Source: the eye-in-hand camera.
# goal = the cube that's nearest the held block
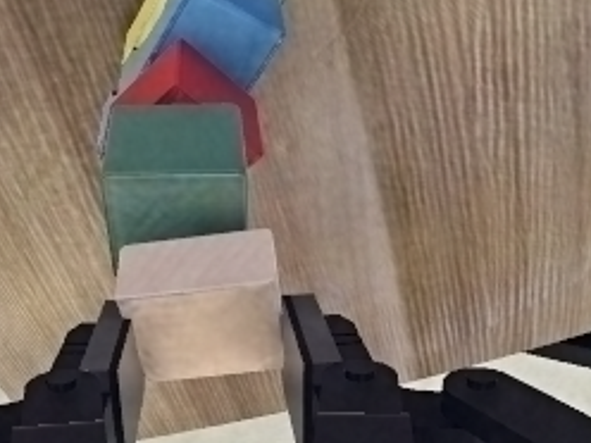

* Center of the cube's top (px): [177, 230]
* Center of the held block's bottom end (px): [205, 281]
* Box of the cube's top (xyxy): [98, 170, 248, 283]
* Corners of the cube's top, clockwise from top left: [98, 175], [248, 170], [248, 279], [113, 283]
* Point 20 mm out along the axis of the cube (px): [176, 295]
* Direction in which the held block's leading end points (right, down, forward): [-0.06, -0.66, 0.75]
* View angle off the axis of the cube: 39°
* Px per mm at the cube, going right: 4.7
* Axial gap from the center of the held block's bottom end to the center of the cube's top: 7.5 mm
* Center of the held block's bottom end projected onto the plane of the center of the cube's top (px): [205, 258]
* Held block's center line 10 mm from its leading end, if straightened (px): [206, 315]
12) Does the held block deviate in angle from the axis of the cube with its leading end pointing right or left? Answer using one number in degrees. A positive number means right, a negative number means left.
0
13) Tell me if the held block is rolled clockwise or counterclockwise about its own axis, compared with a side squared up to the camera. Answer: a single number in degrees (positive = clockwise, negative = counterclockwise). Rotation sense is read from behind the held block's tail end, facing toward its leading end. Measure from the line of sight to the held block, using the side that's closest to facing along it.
-9
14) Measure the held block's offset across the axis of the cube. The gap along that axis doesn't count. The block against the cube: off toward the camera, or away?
away
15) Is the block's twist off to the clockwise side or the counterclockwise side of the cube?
counterclockwise
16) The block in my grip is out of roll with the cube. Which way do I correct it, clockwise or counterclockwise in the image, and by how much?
Clockwise, by 8°.
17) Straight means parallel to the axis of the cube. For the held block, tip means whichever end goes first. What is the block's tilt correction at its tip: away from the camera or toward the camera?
The tip needs 6° away from the camera.
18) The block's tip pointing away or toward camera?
toward
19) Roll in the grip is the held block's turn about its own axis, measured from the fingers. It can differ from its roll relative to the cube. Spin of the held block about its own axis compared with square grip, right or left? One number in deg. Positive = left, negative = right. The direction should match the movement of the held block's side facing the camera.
+8
